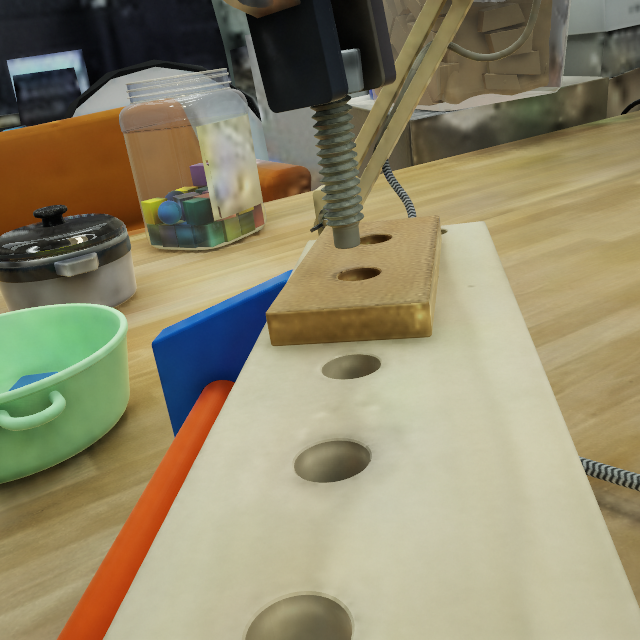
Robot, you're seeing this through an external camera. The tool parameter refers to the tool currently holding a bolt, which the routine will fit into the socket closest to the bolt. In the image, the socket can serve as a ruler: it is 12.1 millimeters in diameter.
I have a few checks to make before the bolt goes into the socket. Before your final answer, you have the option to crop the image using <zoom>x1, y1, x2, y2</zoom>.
<zoom>220, 150, 460, 390</zoom>
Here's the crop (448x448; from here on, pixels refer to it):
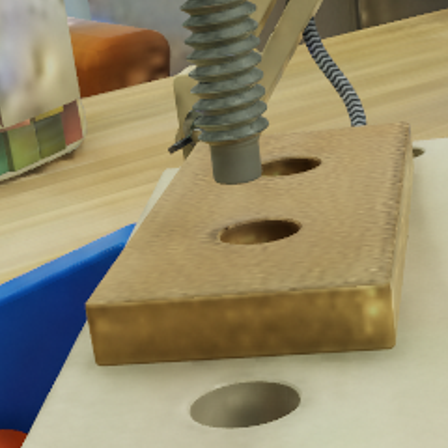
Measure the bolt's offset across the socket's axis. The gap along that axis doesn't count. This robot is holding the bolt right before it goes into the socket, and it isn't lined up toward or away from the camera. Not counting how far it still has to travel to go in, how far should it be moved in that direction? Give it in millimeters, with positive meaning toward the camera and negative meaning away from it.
+2 mm
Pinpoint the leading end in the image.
(238, 179)
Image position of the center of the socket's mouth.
(259, 230)
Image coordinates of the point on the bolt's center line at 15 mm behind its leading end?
(226, 80)
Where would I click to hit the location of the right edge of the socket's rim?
(299, 225)
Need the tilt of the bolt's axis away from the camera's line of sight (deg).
74.7
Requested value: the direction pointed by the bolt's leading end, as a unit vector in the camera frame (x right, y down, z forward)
[0.13, 0.92, 0.36]
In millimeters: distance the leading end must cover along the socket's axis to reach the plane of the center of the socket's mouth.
8 mm
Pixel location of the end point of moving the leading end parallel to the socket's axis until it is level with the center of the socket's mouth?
(244, 228)
